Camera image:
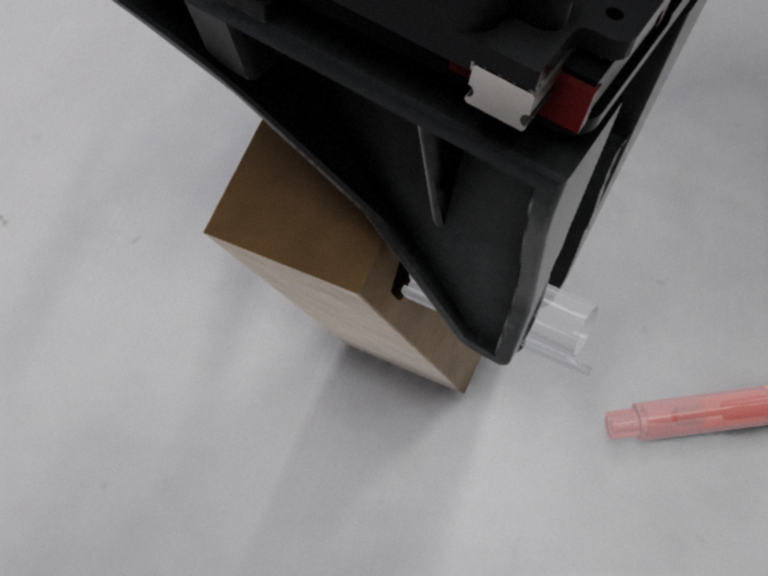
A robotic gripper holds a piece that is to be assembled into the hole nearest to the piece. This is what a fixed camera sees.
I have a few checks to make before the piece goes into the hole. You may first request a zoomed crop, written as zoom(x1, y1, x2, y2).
zoom(360, 120, 670, 430)
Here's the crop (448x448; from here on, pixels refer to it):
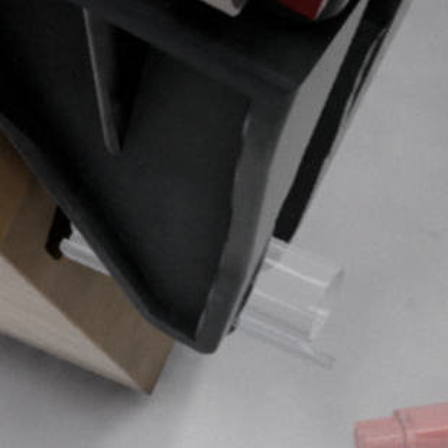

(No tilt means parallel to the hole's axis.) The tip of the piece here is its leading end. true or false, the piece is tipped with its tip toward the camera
true

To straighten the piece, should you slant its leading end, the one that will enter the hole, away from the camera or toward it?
away

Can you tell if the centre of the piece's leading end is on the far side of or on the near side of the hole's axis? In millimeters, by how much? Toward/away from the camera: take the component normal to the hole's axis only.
2 mm to the far side

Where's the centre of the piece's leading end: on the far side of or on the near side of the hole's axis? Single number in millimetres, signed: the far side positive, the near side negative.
2

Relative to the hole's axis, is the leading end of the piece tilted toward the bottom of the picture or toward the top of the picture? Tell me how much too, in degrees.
4° up

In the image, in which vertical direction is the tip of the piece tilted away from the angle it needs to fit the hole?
Up

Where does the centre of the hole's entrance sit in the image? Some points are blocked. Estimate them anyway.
(76, 202)

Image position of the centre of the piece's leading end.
(84, 208)

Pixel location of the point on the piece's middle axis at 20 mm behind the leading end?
(200, 261)

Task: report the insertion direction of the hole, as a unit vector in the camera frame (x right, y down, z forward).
[-0.85, -0.33, 0.41]

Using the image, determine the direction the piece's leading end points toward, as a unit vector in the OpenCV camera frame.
[-0.85, -0.40, 0.36]

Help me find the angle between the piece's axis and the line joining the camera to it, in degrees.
70

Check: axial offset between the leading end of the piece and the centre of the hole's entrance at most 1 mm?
yes

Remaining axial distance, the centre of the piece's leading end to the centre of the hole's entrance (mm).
1 mm

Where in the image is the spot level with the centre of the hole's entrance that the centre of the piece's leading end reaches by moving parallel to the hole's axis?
(80, 206)

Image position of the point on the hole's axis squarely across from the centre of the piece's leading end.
(81, 203)
